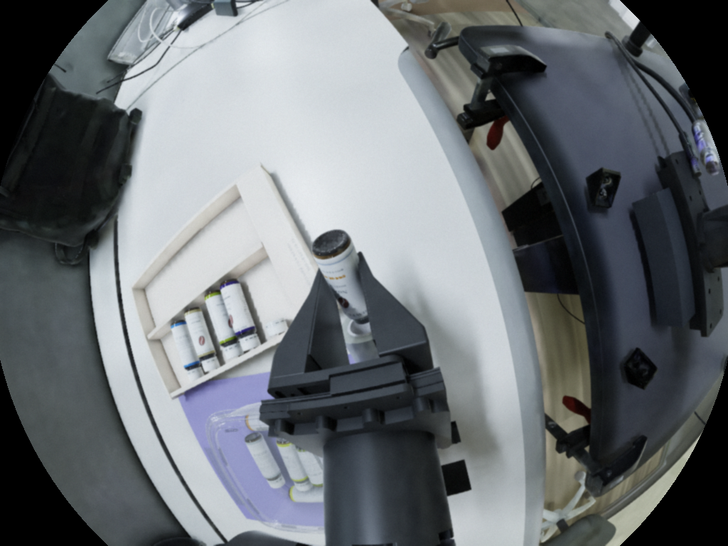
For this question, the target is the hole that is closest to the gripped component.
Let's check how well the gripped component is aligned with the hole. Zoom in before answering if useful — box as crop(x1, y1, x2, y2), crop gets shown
crop(260, 190, 420, 350)
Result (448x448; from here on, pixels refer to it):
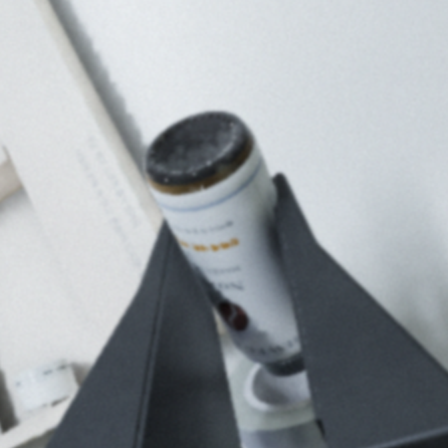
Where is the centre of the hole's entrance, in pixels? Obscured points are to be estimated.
[300, 368]
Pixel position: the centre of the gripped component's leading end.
[288, 348]
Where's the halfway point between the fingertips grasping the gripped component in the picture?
[236, 208]
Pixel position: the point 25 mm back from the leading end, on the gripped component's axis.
[260, 288]
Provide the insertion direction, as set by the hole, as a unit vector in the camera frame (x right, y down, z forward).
[0.39, 0.84, 0.38]
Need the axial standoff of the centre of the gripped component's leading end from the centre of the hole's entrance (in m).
0.0101
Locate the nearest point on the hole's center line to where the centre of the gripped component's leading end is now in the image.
[285, 340]
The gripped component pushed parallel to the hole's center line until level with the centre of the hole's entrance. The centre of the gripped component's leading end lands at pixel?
[303, 377]
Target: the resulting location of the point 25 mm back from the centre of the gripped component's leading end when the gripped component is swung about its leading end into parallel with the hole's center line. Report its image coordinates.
[249, 271]
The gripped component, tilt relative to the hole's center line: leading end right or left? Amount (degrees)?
1° left
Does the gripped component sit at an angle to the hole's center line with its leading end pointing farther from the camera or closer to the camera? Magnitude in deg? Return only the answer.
20° farther
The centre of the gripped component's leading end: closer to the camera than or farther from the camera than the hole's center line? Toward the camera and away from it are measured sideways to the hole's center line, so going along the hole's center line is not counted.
closer
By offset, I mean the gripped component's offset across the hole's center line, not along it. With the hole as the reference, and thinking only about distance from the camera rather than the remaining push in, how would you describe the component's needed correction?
Further from the camera
